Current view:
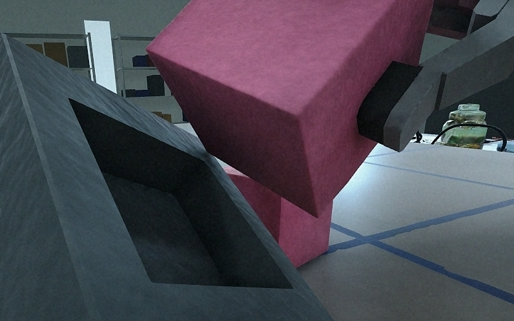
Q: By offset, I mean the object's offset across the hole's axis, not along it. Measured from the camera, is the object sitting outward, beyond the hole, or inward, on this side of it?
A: Outward
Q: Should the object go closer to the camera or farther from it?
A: Closer
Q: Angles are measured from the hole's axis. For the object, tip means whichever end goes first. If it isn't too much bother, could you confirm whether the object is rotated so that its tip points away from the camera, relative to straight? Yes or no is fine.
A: No
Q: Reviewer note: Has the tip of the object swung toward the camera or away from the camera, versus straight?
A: The tip has swung 28° toward the camera.
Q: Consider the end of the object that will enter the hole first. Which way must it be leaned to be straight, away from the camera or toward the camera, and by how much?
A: Away from the camera, 28°
